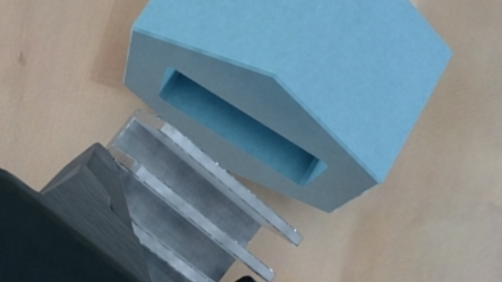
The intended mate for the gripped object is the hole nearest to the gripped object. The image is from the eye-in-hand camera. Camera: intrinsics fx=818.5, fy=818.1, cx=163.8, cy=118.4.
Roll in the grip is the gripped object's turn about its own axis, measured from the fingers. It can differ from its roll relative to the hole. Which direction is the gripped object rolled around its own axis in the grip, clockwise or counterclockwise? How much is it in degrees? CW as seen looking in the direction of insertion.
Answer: clockwise, 1°
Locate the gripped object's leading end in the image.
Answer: (219, 172)
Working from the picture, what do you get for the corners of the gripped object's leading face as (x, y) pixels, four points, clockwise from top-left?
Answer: (135, 106), (169, 121), (307, 239), (261, 213)
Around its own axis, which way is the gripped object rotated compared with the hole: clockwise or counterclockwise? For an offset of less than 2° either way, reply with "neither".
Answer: clockwise
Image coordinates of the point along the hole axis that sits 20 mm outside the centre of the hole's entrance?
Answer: (195, 197)
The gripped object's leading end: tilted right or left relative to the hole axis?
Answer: right
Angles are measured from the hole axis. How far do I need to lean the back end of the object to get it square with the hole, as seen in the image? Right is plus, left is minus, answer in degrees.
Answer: 6°
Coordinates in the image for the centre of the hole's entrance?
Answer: (238, 128)
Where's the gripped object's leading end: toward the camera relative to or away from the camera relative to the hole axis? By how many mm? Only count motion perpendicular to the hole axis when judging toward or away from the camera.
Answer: toward, 12.5 mm
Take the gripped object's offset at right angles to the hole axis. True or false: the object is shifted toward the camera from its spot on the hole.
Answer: True
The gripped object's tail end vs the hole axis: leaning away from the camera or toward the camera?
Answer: away
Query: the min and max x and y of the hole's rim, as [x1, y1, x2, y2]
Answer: [157, 64, 329, 187]
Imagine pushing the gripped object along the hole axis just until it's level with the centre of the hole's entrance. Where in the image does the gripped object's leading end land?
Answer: (254, 116)
